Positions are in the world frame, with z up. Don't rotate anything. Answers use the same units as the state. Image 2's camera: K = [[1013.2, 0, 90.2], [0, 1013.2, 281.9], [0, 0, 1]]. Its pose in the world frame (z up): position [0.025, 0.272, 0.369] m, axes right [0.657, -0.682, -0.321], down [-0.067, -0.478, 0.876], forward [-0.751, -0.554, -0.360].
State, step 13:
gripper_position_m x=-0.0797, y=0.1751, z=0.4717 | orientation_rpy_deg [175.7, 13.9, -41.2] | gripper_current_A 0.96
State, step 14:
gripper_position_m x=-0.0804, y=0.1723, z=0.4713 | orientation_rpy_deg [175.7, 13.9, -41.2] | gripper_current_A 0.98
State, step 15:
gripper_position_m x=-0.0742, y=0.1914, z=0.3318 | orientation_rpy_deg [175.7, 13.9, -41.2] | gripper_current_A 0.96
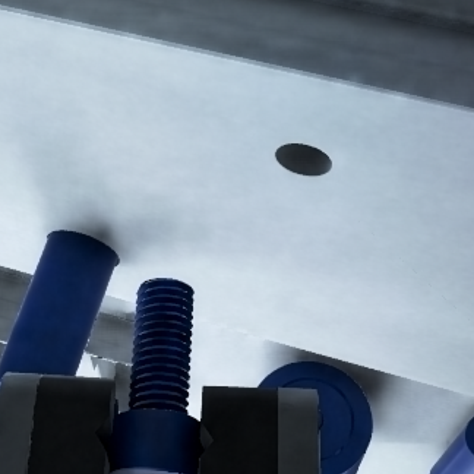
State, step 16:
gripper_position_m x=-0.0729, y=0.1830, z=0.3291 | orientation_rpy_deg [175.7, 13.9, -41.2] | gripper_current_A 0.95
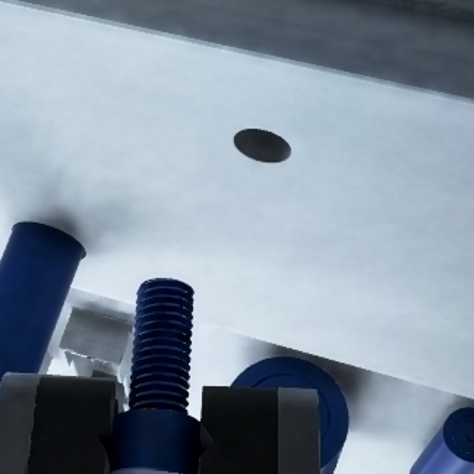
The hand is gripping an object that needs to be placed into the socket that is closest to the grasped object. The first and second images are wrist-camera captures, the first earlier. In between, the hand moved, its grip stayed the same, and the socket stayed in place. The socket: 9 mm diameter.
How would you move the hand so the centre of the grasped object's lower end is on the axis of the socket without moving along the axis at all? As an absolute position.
x=-0.0713, y=0.1749, z=0.3291
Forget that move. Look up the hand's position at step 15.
x=-0.0742, y=0.1914, z=0.3318
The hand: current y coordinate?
0.1830
